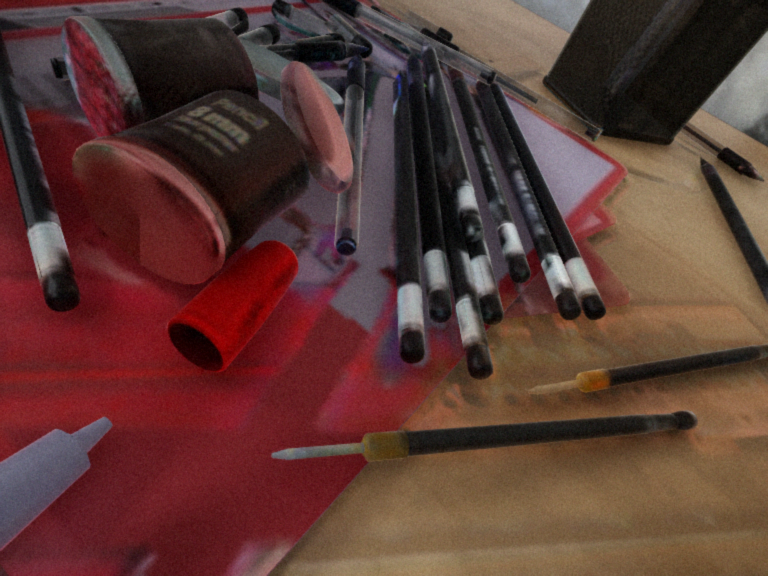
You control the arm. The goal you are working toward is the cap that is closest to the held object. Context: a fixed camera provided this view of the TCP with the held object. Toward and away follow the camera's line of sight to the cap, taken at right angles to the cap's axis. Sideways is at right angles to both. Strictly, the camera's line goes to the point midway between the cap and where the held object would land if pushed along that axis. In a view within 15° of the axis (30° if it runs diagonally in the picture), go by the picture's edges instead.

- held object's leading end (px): [108, 421]
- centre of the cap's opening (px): [195, 347]
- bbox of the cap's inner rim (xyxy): [169, 324, 221, 369]
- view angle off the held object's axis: 75°
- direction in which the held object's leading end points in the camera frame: [0.50, -0.48, 0.72]
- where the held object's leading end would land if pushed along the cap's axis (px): [191, 337]
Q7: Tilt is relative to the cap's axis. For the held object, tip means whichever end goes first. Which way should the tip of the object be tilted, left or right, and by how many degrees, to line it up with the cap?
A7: Left, 9 degrees
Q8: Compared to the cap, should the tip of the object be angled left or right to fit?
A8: Left.
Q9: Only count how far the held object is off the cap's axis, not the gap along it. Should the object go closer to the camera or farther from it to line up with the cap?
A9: Farther
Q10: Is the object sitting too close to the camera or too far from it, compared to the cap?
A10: Too close
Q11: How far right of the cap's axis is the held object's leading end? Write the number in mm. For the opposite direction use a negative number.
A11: -2
